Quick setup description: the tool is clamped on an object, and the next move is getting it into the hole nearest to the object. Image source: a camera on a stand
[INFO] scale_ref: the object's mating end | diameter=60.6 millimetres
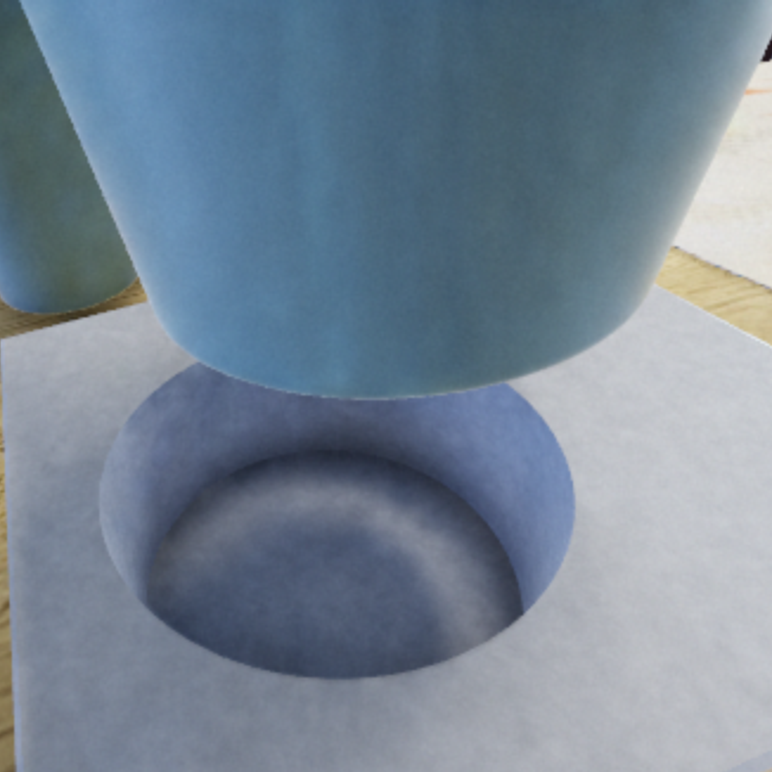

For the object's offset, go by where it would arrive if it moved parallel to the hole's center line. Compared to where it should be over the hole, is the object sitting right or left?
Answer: right
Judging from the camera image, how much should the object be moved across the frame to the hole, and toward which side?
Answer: 6.6 mm toward the left
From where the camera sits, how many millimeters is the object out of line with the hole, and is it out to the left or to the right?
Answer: 6.6 mm, to the right
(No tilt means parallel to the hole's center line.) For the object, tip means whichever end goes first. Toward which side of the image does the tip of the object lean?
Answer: Right
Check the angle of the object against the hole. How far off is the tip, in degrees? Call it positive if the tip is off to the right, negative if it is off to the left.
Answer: +3.0°
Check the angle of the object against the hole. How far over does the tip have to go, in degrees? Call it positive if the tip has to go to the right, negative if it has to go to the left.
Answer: -3.0°
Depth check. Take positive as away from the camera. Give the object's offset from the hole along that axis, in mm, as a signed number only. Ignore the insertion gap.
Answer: +7.4
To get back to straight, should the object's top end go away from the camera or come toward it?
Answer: Toward
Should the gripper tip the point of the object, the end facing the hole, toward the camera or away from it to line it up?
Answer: Away from it
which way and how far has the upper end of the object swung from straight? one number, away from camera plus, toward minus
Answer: +4.2°
